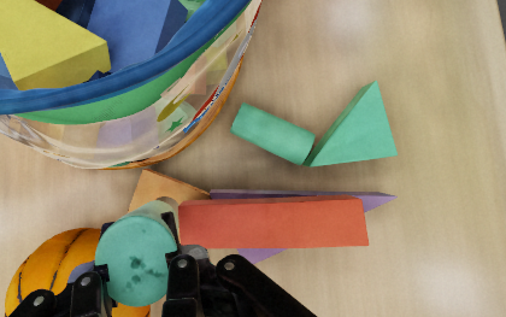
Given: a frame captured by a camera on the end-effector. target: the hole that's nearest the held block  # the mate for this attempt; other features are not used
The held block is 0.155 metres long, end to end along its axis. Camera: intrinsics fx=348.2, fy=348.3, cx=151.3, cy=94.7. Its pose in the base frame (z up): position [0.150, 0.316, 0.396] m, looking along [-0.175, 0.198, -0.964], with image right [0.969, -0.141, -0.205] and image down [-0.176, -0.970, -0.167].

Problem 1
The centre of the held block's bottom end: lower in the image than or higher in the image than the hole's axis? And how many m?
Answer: higher, 0.0043 m
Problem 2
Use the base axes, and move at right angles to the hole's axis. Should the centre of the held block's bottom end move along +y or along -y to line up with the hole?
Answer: -y
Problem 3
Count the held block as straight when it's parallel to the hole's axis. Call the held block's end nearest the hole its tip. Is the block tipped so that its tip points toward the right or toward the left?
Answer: Its tip points toward the left.
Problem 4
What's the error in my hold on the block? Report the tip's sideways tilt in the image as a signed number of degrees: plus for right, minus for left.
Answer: -7.3°
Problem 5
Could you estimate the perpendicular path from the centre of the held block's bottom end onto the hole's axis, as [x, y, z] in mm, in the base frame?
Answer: [-4.3, -3.8, 0.0]
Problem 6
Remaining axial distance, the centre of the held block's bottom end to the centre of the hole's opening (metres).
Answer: Unclear from nearly end-on: about 0.0330 to 0.0720 m. A look from the side would help.
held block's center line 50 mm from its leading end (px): (152, 229)
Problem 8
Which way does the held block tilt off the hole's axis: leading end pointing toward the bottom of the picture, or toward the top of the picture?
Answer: down
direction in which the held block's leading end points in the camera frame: [0.08, 0.25, 0.96]
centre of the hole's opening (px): (164, 215)
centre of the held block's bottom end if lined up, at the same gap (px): (152, 227)
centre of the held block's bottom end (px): (156, 222)
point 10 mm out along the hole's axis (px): (163, 217)
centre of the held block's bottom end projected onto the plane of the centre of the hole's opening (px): (168, 211)
